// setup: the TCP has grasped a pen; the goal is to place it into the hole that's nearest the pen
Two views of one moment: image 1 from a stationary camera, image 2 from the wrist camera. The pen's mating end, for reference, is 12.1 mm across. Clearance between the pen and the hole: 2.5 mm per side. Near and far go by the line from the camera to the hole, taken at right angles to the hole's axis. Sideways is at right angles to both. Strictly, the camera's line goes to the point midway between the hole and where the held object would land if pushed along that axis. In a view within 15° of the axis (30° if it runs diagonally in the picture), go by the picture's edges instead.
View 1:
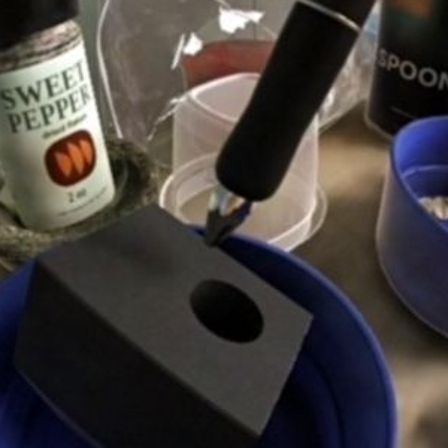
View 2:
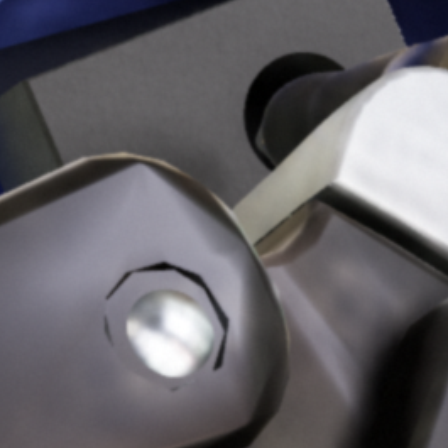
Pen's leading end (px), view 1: (209, 243)
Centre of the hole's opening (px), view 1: (227, 309)
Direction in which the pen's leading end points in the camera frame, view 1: [-0.38, 0.80, 0.46]
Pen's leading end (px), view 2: (266, 140)
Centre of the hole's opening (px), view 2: (306, 117)
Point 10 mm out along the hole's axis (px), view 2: (336, 108)
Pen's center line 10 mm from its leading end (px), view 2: (295, 134)
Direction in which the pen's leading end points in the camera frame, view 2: [-0.39, 0.11, 0.91]
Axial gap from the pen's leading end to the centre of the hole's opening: 10.5 mm
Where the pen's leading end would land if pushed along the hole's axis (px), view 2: (238, 149)
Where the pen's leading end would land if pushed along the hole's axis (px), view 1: (187, 280)
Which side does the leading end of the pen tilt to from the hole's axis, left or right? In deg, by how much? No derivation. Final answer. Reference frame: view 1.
1° right
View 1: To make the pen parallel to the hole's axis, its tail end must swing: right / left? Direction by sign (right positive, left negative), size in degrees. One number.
1
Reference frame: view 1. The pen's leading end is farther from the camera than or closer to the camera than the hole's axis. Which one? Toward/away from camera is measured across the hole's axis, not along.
Farther
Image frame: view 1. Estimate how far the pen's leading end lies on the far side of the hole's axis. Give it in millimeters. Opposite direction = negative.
0.9
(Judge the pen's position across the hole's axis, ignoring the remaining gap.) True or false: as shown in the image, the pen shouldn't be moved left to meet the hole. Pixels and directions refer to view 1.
True
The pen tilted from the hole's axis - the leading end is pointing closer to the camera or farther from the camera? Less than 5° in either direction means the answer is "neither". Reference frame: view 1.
neither
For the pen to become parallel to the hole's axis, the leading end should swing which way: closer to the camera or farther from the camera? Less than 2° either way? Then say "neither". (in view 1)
neither
